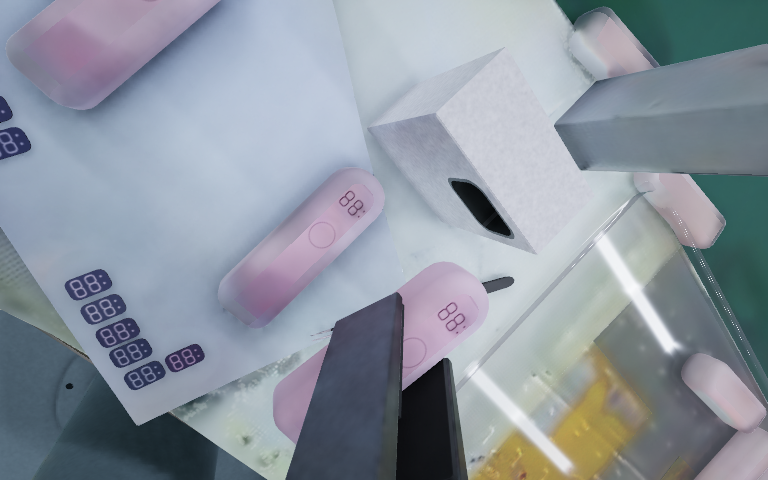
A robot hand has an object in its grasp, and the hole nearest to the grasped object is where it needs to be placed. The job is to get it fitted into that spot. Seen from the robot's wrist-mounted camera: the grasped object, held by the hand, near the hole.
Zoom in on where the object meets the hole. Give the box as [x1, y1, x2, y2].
[230, 80, 620, 470]
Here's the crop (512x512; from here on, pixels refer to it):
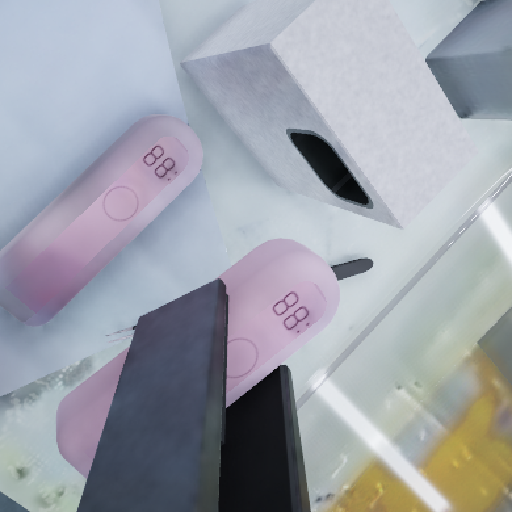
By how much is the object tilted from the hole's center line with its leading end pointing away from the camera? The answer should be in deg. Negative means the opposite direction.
0
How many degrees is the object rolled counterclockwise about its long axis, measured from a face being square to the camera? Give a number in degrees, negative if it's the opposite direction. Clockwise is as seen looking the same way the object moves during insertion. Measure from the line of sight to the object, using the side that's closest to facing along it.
-34
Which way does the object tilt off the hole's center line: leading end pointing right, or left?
Right
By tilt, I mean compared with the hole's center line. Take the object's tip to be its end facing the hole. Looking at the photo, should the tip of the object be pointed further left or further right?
It should be pointed further left.
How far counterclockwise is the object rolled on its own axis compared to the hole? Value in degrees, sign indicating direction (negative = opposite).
-1
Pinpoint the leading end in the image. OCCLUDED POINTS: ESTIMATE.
(321, 261)
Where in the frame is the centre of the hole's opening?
(328, 168)
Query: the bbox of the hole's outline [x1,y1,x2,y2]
[290, 132, 368, 204]
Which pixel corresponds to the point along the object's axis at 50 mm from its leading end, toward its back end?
(197, 359)
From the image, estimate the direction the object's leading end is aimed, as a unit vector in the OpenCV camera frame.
[0.79, -0.61, 0.07]
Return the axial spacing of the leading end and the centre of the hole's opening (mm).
23.7 mm
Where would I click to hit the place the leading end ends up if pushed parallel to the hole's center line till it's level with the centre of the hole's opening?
(372, 210)
